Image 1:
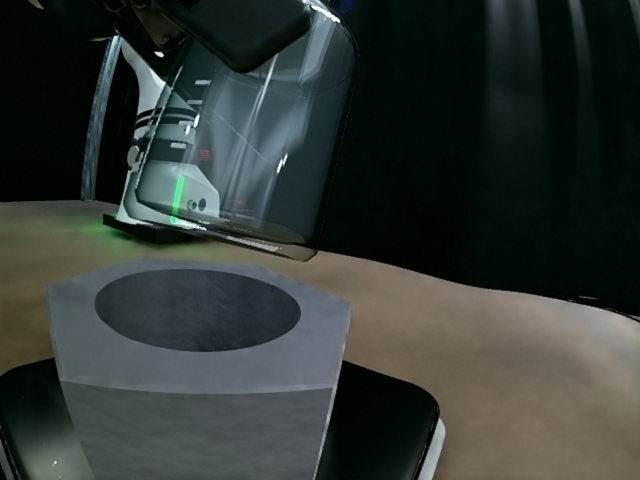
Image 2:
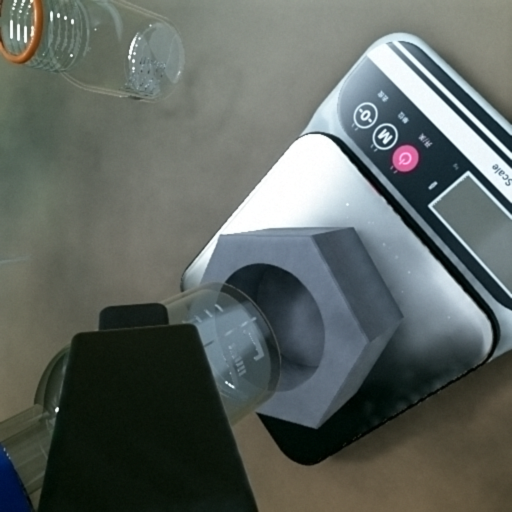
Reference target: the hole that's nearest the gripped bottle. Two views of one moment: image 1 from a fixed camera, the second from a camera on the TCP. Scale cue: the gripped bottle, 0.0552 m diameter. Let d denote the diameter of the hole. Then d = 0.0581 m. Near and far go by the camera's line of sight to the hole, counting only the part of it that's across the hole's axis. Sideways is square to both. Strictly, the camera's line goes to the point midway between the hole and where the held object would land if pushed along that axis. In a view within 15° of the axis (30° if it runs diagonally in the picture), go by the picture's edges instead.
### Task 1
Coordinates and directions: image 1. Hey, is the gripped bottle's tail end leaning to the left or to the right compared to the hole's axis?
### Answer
Right

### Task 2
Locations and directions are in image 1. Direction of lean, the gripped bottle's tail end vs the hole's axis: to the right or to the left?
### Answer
Right

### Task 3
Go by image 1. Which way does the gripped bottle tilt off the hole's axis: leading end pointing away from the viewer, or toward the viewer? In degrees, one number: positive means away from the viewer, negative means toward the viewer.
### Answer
-10

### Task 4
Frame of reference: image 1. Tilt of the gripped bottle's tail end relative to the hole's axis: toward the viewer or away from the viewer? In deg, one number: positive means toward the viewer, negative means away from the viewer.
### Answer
-10

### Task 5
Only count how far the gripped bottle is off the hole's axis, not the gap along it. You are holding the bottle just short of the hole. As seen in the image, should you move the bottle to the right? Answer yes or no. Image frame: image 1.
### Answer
No

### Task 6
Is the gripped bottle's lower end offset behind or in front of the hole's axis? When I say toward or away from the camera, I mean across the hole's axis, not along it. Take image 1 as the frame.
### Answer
Behind

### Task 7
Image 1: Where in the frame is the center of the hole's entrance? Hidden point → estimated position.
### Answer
[197, 298]

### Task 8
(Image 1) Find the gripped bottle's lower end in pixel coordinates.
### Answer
[217, 240]

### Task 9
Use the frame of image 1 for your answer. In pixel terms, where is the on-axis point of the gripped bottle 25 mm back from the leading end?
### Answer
[240, 154]

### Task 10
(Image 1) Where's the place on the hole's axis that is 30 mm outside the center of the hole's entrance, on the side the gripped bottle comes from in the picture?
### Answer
[205, 189]

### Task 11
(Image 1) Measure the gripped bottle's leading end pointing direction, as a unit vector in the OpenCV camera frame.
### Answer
[-0.23, 0.97, -0.08]

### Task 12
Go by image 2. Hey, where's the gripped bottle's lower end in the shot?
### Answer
[235, 340]

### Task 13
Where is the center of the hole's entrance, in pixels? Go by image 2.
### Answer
[265, 327]

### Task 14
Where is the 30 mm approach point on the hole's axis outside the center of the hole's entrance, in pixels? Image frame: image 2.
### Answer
[223, 347]

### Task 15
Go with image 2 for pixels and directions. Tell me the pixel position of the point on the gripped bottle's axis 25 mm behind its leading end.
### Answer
[189, 367]

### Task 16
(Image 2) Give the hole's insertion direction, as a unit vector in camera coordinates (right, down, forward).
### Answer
[0.57, -0.13, 0.81]

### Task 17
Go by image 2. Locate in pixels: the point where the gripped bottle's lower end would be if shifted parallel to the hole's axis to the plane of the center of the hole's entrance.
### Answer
[257, 330]

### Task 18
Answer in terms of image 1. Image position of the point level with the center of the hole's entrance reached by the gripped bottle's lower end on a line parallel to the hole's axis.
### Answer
[213, 296]

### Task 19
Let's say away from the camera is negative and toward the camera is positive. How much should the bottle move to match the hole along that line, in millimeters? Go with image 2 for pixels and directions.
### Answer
+4.9 mm
